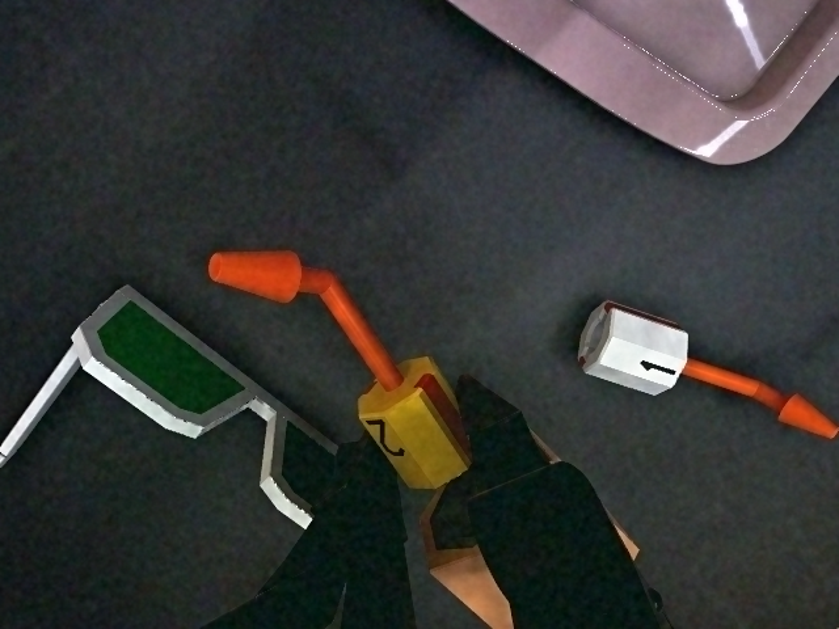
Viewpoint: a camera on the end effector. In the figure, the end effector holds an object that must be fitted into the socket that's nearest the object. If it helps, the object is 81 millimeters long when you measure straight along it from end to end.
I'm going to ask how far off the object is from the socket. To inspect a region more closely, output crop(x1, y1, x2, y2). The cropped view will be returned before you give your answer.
crop(140, 170, 570, 600)
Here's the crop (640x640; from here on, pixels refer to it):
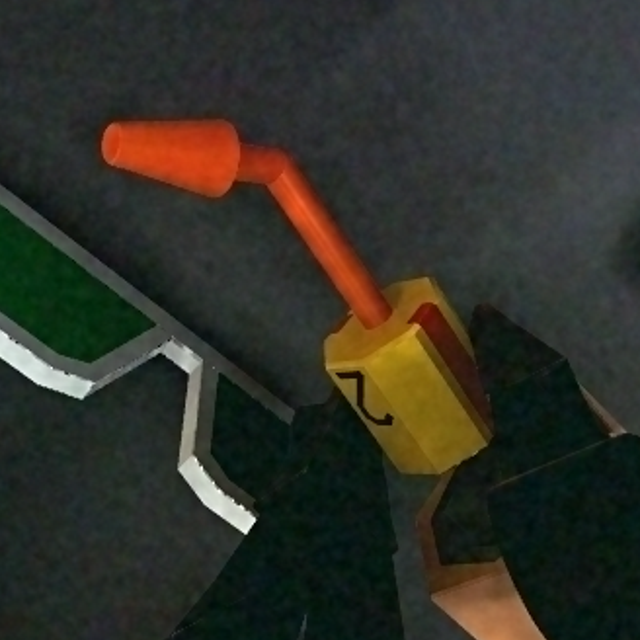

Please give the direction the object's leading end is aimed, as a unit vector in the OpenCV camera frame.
[0.51, 0.80, 0.31]

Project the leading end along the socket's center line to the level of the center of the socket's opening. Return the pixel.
(501, 474)

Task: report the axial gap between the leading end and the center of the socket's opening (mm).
14 mm

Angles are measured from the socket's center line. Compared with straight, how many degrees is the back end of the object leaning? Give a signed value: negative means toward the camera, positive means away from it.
-7.1°

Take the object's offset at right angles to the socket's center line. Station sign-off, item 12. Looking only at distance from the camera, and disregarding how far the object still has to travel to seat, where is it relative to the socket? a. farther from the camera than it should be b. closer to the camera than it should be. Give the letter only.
a

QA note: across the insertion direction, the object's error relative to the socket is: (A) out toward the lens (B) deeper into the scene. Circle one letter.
B

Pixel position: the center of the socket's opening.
(504, 478)

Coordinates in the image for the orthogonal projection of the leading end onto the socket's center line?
(456, 431)

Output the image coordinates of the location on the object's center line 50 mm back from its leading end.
(308, 215)

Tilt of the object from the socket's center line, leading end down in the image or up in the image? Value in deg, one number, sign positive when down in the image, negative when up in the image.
10.4

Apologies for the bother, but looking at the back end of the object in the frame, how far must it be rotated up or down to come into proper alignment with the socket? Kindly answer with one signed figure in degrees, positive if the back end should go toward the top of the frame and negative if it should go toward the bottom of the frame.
-10.4°

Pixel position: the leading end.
(452, 428)

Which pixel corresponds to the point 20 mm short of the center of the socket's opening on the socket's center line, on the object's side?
(434, 410)

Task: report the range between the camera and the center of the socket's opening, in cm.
17.1 cm
